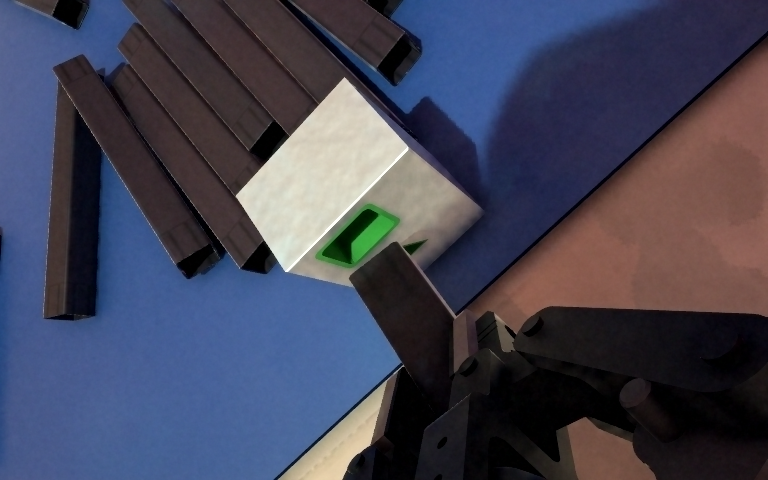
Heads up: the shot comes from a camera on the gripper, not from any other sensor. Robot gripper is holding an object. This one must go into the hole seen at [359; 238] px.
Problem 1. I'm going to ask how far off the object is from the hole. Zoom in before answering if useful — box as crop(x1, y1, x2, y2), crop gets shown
crop(270, 140, 530, 400)
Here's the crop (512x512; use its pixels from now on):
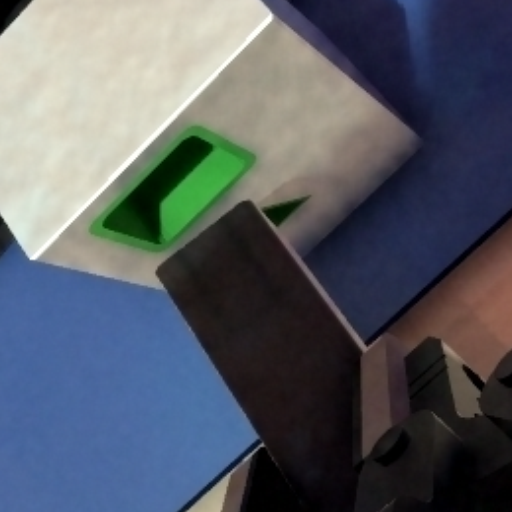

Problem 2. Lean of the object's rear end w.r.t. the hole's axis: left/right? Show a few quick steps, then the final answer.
Leading end at [221, 253]
30 mm back along its center line: [311, 384]
If it were straight, that would be at [320, 383]
The difference has a component of 7.4 px left
At about 6.0 px/mm, that's 7.4 / 6.0 = 1.2 mm
Its rear end leans asin(1.2 / 30) = 2° that way, so its leading end points right
Final answer: Left

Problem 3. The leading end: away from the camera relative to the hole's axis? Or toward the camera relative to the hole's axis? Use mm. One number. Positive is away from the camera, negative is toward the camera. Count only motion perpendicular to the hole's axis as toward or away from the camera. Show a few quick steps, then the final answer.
Leading end at [221, 253], hole at [176, 193]
Gap along the axis ≈ 8.8 mm
Pushed straight in, it lands at [195, 219]
Its miss has a component of 32.1 px away from the camera
Scale that way ≈ 2.54 px/mm
Offset = 32.1 / 2.54 = 12.6 mm
Final answer: 12.6

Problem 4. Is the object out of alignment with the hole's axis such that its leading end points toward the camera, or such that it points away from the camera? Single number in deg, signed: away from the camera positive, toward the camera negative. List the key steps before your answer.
If it were straight, the object would be seen about 66° from end-on
It's seen about 61° from end-on
Its rear end leans 66 - 61 = 5° toward the camera, so its leading end points away from the camera
Final answer: 5

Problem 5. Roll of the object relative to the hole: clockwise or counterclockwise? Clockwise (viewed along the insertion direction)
Clockwise

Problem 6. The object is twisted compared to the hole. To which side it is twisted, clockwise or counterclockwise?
Clockwise

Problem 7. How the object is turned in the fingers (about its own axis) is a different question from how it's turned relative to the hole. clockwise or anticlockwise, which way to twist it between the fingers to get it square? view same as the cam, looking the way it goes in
anticlockwise

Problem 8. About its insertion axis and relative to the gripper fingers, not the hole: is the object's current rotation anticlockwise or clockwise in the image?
clockwise

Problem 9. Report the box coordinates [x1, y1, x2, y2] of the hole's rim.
[97, 132, 249, 246]

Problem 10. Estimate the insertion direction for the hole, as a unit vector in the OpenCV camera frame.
[-0.56, -0.70, 0.44]

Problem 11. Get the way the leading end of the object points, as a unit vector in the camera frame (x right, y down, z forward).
[-0.50, -0.69, 0.53]

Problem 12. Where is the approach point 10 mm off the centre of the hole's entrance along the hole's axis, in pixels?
[207, 234]
